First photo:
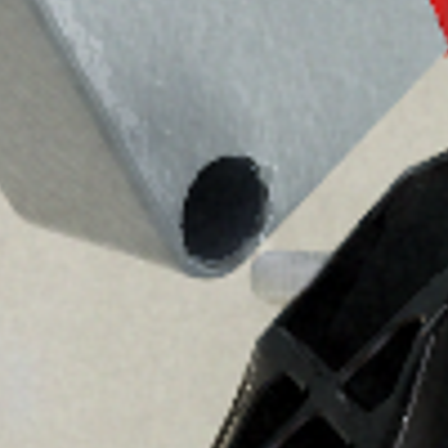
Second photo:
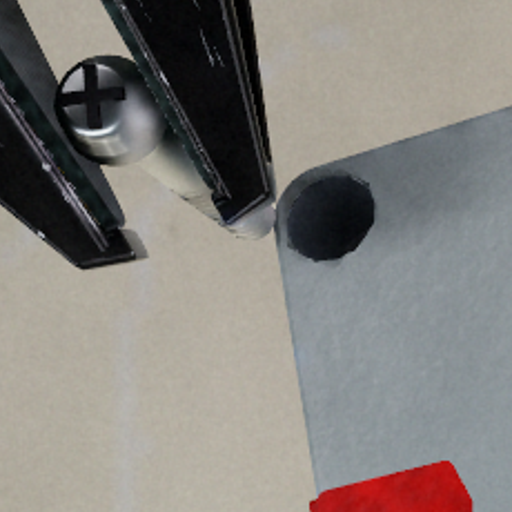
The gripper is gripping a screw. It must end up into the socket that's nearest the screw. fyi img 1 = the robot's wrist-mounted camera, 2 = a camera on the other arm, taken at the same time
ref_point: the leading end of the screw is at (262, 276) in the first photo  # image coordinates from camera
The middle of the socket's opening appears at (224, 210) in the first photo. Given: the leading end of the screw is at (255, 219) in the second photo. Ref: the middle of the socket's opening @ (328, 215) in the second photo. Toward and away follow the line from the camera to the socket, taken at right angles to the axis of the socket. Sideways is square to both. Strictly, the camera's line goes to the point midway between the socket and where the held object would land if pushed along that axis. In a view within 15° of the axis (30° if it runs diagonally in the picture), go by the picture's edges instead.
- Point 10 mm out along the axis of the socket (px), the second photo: (261, 152)
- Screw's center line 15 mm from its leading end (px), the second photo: (162, 150)
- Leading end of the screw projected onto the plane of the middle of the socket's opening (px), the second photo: (265, 228)
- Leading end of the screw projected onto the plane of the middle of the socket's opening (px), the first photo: (247, 270)

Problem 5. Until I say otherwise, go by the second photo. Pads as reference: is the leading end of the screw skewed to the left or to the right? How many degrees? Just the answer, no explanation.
Right, 9°

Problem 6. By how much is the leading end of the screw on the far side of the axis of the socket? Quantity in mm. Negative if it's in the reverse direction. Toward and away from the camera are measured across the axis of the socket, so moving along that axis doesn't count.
3.7

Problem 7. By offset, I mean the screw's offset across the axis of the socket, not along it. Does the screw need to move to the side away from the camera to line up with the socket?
No

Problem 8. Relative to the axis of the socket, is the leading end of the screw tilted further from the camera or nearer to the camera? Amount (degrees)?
Further, 12°

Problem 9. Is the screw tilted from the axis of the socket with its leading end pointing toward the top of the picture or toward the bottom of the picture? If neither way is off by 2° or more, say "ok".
ok

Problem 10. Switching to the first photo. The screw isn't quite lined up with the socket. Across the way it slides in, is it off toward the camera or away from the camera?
away

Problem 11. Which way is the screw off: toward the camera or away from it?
Away from the camera, 4.6 mm.
